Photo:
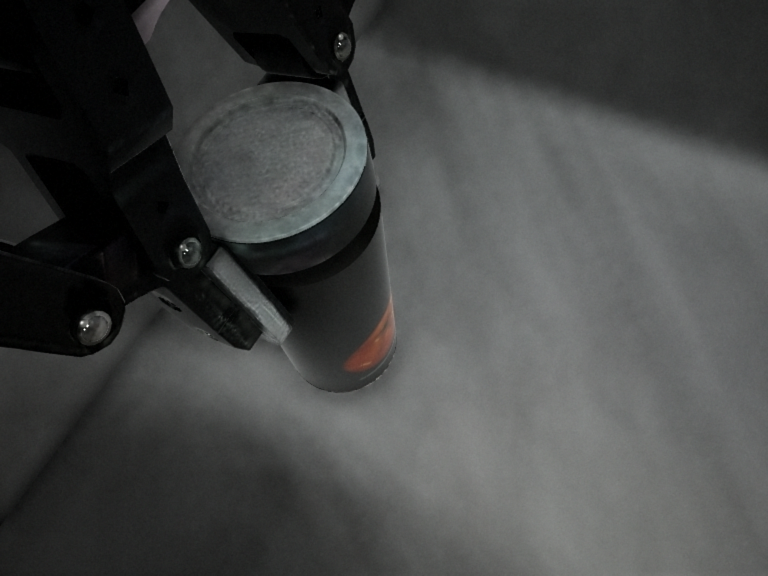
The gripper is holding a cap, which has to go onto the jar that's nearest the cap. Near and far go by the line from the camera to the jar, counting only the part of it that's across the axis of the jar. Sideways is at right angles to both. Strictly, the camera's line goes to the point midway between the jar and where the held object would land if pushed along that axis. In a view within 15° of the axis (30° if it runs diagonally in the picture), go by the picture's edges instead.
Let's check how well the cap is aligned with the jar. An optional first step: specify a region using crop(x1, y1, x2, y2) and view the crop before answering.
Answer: crop(170, 40, 460, 330)
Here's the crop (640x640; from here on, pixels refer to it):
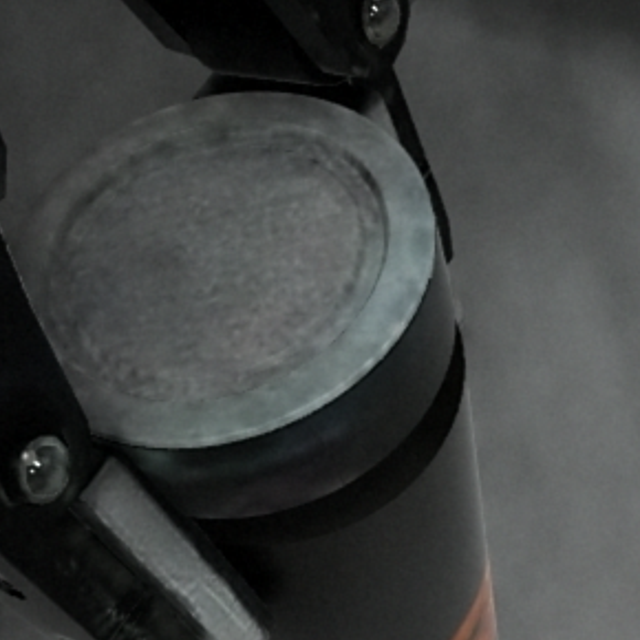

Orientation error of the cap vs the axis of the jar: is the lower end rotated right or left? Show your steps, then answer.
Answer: Lower end at (252, 339)
10 mm back along its center line: (221, 272)
If it were straight, that would be at (228, 275)
The difference has a component of 5.9 px left
At about 11.01 px/mm, that's 5.9 / 11.01 = 0.5 mm
Its tail end leans asin(0.5 / 10) = 3° that way, so its lower end points right
Final answer: Right

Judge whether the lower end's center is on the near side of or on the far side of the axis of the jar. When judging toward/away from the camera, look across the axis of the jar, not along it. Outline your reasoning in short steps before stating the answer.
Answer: Lower end at (252, 339), jar at (275, 373)
Gap along the axis ≈ 8.7 mm
Pushed straight on, it lands at (271, 387)
Its miss has a component of 11.5 px to the near side
Scale that way ≈ 7.86 px/mm
Offset = 11.5 / 7.86 = 1.5 mm
Final answer: Near side

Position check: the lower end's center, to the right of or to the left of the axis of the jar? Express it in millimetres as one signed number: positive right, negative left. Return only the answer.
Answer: -0.9

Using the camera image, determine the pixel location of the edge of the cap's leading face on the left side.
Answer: (59, 414)

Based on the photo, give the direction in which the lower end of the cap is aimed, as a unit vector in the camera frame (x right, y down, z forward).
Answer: [0.13, 0.46, 0.88]
